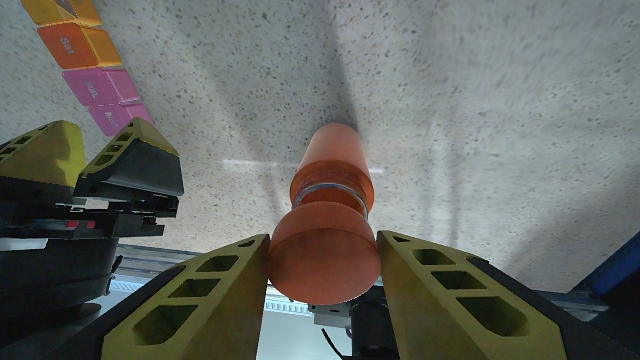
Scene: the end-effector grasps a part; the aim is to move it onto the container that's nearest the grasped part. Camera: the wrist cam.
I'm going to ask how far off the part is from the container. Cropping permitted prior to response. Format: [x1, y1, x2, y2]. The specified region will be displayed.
[240, 140, 400, 300]
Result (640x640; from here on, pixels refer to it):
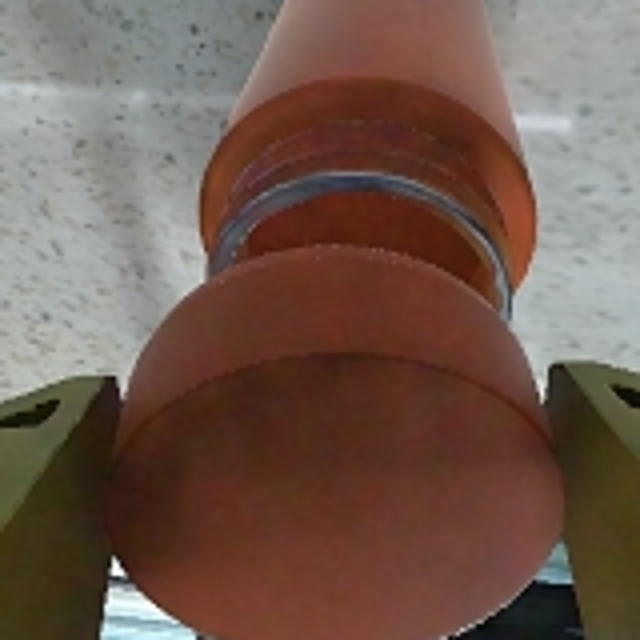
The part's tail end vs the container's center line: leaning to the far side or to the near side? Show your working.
Leading end at [330, 403]
10 mm back along its center line: [333, 467]
If it were straight, that would be at [322, 468]
The difference has a component of 2.2 px to the near side
At about 5.63 px/mm, that's 2.2 / 5.63 = 0.4 mm
Its tail end leans asin(0.4 / 10) = 2° that way, so its leading end points to the far side
Final answer: near side
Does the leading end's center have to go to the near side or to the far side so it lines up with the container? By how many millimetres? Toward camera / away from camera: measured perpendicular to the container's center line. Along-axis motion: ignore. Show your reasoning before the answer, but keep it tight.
Leading end at [330, 403], container at [356, 308]
Gap along the axis ≈ 9.2 mm
Pushed straight on, it lands at [337, 353]
Its miss has a component of 47.0 px to the far side
Scale that way ≈ 5.51 px/mm
Offset = 47.0 / 5.51 = 8.5 mm
Final answer: near side, 8.5 mm
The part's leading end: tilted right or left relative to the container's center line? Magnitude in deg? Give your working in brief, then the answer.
Leading end at [330, 403]
10 mm back along its center line: [333, 467]
If it were straight, that would be at [322, 468]
The difference has a component of 10.4 px right
At about 8.48 px/mm, that's 10.4 / 8.48 = 1.2 mm
Its tail end leans asin(1.2 / 10) = 7° that way, so its leading end points left
Final answer: left, 7 deg
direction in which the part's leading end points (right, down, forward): [-0.02, -0.47, 0.88]
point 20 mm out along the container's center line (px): [344, 426]
